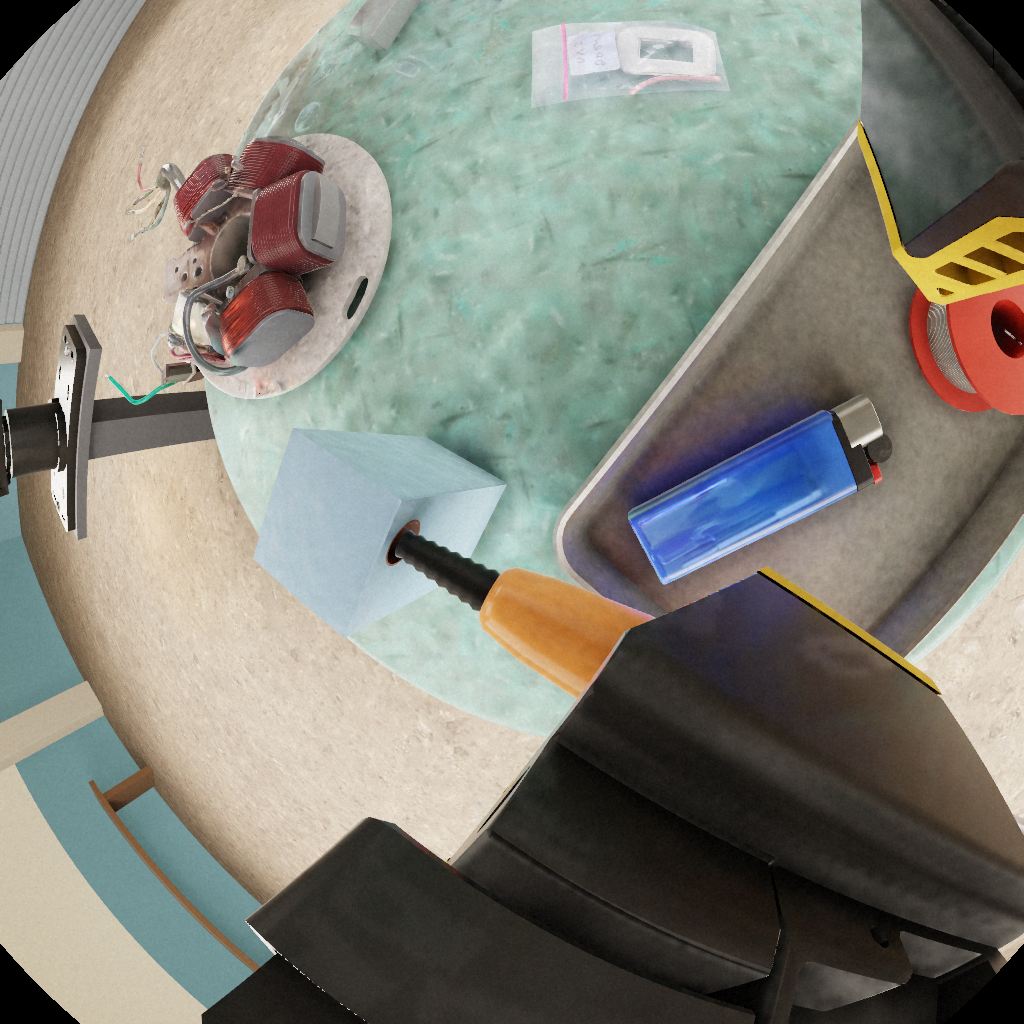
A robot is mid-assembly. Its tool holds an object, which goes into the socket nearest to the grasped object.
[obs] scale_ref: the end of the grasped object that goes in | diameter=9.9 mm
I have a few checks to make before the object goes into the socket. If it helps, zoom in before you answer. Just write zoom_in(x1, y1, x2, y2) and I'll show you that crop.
zoom_in(320, 410, 570, 660)
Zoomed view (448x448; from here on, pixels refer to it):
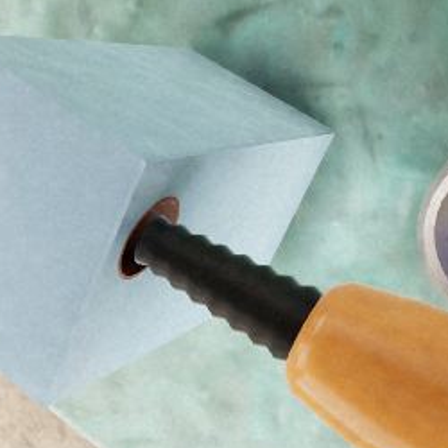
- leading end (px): (147, 237)
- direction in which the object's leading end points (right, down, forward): [-0.87, -0.45, 0.20]

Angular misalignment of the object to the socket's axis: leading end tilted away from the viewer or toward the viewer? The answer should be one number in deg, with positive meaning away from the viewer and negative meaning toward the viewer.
-0.4
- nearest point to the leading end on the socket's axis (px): (156, 242)

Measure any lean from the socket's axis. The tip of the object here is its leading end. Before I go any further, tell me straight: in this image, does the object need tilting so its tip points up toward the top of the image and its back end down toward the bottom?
Yes
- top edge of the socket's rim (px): (174, 201)
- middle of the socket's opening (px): (149, 238)
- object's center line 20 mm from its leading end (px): (284, 316)
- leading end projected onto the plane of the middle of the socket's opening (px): (141, 232)
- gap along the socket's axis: 1.1 mm
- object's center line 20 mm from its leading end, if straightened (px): (279, 324)

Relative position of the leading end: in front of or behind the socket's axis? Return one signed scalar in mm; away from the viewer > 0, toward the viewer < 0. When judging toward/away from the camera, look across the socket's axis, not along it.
-3.4
